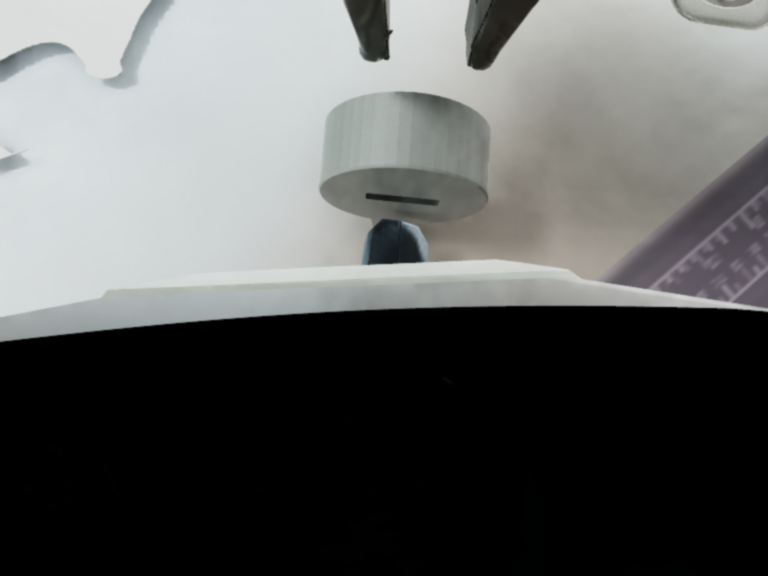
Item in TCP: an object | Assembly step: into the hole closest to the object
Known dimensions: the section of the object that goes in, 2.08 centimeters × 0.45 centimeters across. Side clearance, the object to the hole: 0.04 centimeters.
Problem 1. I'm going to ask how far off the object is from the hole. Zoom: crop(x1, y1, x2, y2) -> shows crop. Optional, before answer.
crop(330, 120, 470, 260)
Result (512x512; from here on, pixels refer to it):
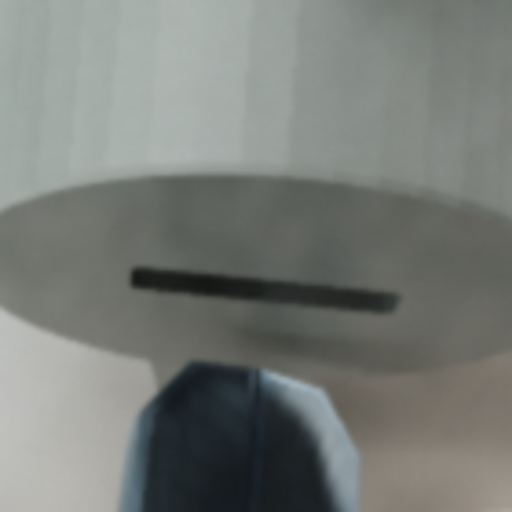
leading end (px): (250, 374)
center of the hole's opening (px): (265, 291)
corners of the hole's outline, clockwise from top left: (132, 266), (404, 294), (392, 314), (129, 288)
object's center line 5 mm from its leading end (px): (247, 427)
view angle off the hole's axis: 71.4°
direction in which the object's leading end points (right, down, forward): [0.07, -0.95, 0.29]
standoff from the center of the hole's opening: 3.4 mm
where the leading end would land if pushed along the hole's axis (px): (253, 336)
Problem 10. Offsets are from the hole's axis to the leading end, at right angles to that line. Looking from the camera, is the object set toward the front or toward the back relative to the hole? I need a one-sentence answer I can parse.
It is set toward the back.
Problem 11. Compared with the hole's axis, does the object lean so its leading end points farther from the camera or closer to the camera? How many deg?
7.9° farther
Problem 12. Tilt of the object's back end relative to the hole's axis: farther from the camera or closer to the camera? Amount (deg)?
7.9° closer
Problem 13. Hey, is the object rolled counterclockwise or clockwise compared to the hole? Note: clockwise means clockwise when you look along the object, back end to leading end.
clockwise
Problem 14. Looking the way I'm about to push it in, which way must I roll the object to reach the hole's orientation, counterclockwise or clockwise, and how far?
Counterclockwise, 15.3°.
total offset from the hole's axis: 12.4 mm
